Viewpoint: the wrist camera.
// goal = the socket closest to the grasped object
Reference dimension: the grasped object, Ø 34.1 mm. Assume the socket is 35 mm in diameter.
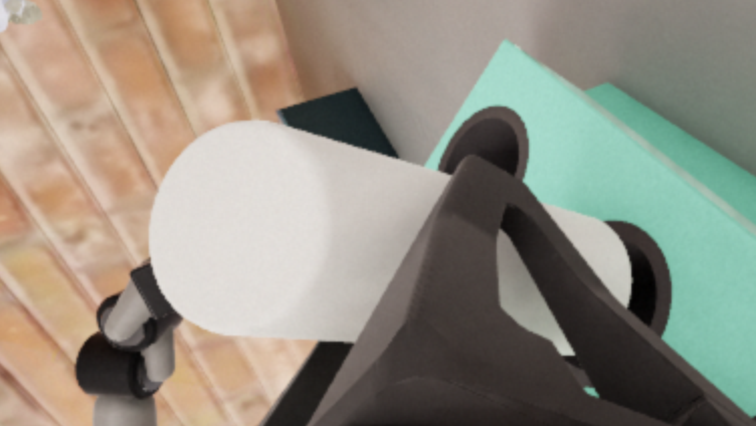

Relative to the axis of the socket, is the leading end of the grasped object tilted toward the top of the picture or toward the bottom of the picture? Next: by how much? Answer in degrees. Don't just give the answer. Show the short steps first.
Leading end at (576, 285)
50 mm back along its center line: (409, 256)
If it were straight, that would be at (415, 231)
The difference has a component of 25.9 px toward the bottom of the picture
At about 5.21 px/mm, that's 25.9 / 5.21 = 5.0 mm
Its rear end leans asin(5.0 / 50) = 6° that way, so its leading end points toward the top of the picture
Final answer: up, 6°
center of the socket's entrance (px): (597, 301)
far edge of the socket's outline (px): (549, 285)
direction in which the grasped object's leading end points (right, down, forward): [0.68, 0.12, 0.72]

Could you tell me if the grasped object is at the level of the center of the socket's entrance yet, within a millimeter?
no
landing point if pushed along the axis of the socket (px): (598, 293)
